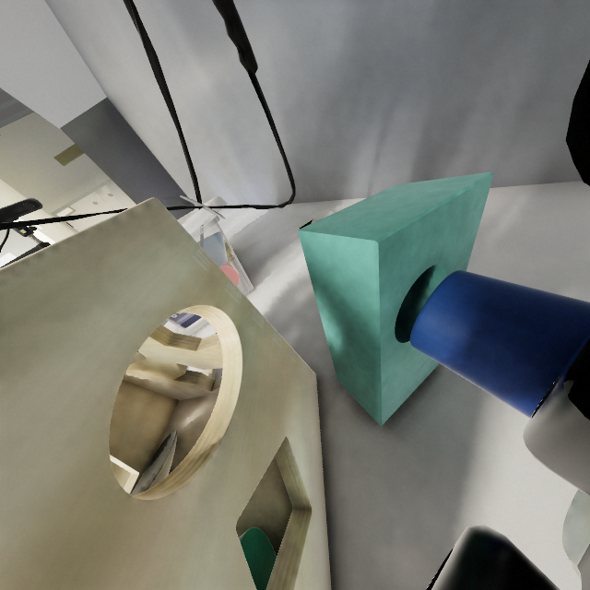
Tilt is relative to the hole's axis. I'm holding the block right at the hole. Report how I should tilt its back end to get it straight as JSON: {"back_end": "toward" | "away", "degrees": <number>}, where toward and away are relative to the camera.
{"back_end": "toward", "degrees": 3.7}

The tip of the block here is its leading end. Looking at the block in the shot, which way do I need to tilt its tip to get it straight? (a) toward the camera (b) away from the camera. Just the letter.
b

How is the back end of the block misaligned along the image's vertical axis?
Tilted down

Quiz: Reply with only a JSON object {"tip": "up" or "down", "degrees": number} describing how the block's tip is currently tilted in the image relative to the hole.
{"tip": "up", "degrees": 2.8}
